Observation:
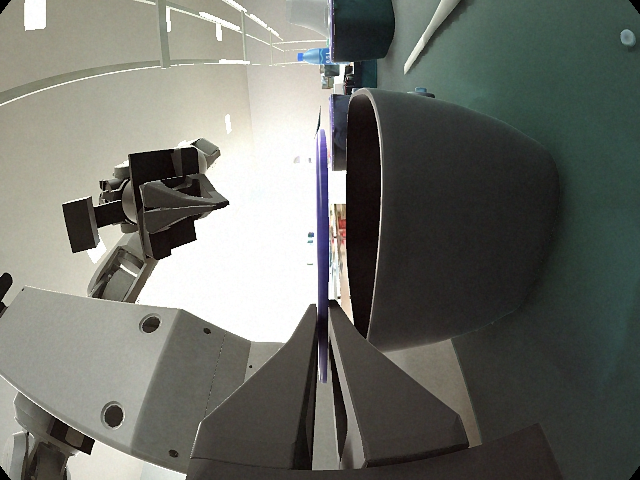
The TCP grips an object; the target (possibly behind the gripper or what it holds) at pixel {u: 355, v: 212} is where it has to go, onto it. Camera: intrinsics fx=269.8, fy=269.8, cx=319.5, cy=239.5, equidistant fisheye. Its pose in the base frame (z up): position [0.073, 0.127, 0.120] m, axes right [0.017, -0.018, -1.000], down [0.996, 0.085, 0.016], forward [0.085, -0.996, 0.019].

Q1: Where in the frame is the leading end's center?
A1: (325, 248)

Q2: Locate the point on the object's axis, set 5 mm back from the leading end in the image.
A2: (317, 248)

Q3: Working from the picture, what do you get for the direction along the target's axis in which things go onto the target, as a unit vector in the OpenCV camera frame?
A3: [1.00, -0.02, -0.02]

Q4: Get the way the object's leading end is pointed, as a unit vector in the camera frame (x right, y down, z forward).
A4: [1.00, -0.01, 0.00]

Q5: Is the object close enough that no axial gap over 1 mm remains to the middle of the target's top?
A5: no

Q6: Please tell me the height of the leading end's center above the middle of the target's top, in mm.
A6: 18.3

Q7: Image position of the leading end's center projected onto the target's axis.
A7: (325, 212)

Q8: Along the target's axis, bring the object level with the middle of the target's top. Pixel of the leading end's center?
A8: (354, 248)

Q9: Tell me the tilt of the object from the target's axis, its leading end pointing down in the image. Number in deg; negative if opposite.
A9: 1

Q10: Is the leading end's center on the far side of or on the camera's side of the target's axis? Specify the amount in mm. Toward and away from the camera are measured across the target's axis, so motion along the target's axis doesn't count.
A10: Can't tell exactly from this view: somewhere between 6.0 mm to the camera's side and 13.0 mm to the far side. I'd look again from closer, or from another side.

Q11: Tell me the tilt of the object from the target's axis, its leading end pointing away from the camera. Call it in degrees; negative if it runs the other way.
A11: 1

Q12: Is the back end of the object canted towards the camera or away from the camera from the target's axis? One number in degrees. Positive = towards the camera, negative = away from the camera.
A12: 1

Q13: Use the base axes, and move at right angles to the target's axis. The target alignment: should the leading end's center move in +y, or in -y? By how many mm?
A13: Hard to tell from this view: probably between 1.0 mm -y and 21.0 mm +y. I'd look again from closer, or from another side.

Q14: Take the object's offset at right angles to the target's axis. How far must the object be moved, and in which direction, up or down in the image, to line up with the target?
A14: 21.9 mm up

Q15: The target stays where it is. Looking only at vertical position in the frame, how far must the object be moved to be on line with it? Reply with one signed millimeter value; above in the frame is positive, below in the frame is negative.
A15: +21.9 mm

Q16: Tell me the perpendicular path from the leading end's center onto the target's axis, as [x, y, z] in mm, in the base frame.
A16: [-22.2, 4.9, 0.0]

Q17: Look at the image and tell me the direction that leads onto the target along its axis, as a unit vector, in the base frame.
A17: [0.00, 0.00, -1.00]

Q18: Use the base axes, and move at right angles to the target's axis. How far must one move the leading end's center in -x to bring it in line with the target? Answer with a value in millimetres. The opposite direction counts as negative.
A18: 22.2
